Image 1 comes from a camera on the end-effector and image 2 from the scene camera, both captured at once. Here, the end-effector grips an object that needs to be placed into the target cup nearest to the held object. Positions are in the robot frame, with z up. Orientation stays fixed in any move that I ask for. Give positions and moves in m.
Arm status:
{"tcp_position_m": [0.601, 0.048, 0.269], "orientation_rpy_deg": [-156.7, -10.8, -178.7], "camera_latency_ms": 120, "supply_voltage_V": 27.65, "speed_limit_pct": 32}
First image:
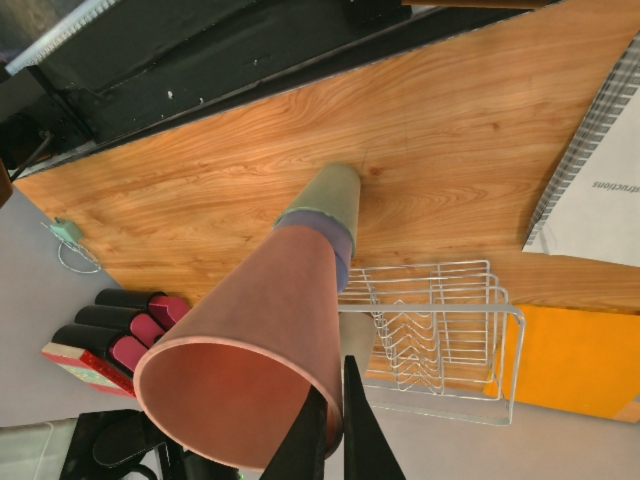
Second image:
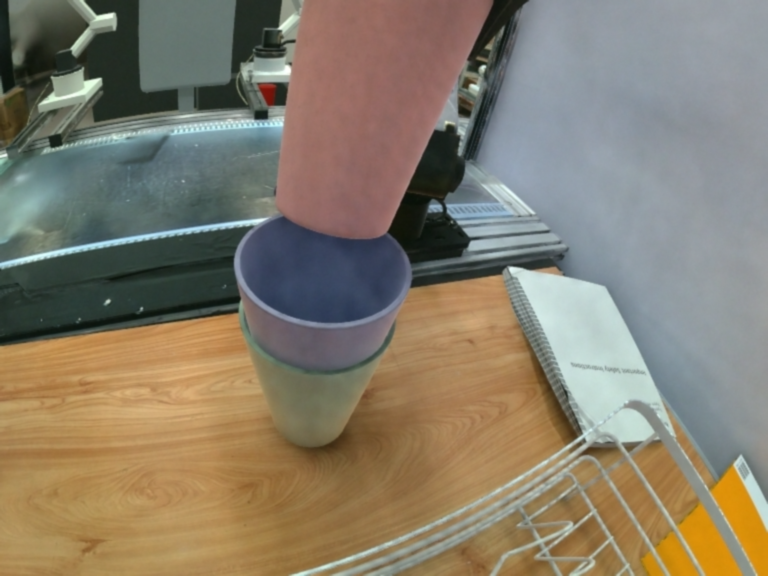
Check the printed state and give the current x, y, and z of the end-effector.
[0.601, 0.048, 0.269]
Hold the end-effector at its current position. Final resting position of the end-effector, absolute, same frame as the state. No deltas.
[0.601, 0.048, 0.269]
